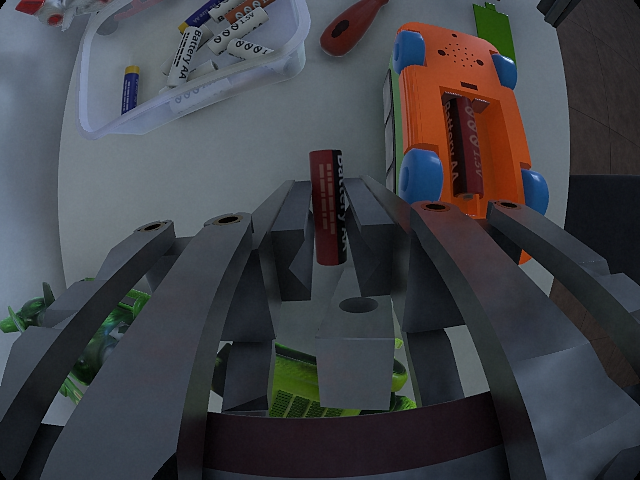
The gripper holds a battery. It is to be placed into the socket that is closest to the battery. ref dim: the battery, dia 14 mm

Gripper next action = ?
Tilt the battery's rear end 4° to the far side, pivoting on its leading end. Shift the battery 11.7 mm right. Then guide it straight in.
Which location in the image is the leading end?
(332, 263)
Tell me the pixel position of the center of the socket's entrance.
(358, 304)
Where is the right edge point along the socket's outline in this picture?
(378, 303)
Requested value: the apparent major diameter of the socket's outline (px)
40 px
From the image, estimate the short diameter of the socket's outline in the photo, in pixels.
16 px
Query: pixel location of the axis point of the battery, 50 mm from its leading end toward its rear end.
(325, 150)
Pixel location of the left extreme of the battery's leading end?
(317, 264)
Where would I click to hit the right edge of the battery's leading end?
(346, 262)
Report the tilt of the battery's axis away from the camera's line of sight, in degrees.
71°
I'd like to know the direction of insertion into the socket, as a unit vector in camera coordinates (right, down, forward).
[0.06, 0.98, 0.18]
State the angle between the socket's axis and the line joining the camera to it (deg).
66°
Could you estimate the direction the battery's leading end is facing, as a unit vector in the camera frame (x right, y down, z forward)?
[0.07, 0.97, 0.25]
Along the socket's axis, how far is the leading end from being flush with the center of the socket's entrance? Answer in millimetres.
20.9 mm
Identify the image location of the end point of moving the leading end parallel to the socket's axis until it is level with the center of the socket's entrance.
(334, 305)
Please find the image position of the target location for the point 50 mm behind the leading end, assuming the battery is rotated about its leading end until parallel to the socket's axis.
(325, 151)
